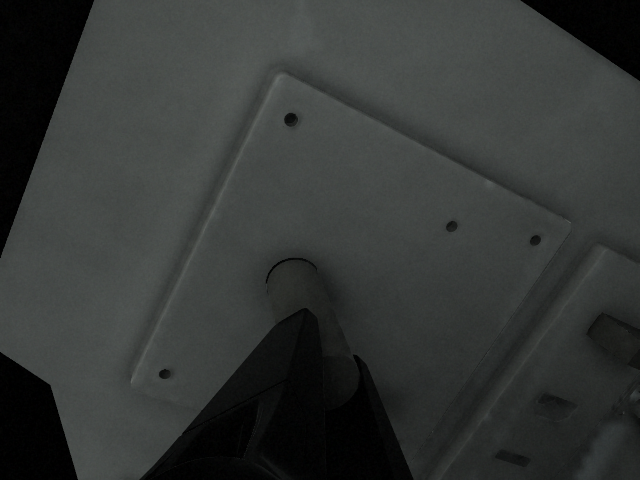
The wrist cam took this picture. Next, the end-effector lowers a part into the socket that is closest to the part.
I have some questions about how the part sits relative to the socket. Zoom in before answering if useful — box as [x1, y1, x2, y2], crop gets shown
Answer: [160, 210, 390, 440]
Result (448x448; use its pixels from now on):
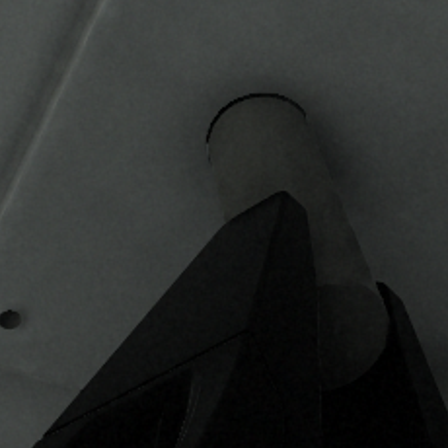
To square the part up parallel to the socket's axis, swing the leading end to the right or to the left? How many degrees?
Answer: Right, 1°
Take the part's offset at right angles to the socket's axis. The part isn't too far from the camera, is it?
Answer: No, it isn't.
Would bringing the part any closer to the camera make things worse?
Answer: Yes
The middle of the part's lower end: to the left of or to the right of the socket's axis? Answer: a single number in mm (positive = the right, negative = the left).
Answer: -0.1
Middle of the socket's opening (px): (260, 142)
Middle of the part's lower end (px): (259, 142)
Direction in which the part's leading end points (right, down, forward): [-0.19, -0.39, 0.90]
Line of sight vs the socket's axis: 29°
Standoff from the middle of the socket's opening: 3.9 mm
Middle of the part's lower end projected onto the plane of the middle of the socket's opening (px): (256, 130)
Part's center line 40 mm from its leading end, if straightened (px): (302, 293)
